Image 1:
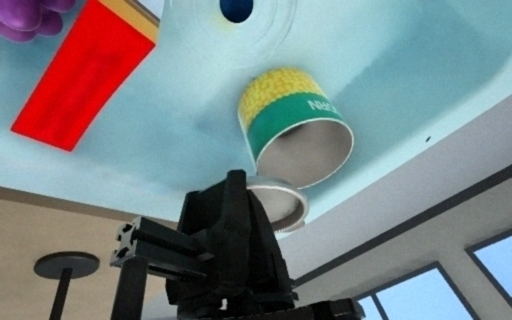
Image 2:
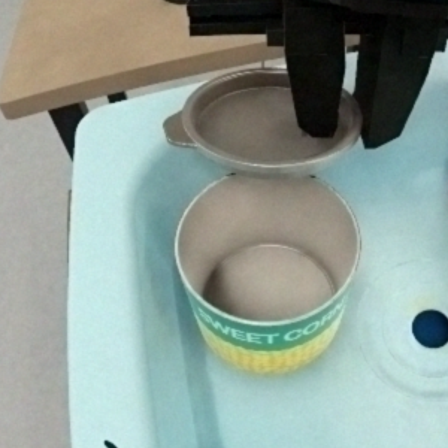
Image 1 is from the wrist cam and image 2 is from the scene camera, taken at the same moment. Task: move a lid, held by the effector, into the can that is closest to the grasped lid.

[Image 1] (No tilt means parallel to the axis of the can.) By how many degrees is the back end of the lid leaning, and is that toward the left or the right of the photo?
10°, toward the left.
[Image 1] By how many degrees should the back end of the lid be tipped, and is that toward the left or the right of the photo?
10°, toward the right.
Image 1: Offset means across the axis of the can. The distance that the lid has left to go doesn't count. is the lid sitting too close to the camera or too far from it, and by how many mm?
too far from the camera, 7.5 mm
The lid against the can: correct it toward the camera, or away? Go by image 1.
toward the camera
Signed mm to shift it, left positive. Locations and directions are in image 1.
-37.1 mm
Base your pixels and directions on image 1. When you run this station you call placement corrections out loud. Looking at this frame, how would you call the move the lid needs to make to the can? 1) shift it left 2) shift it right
2
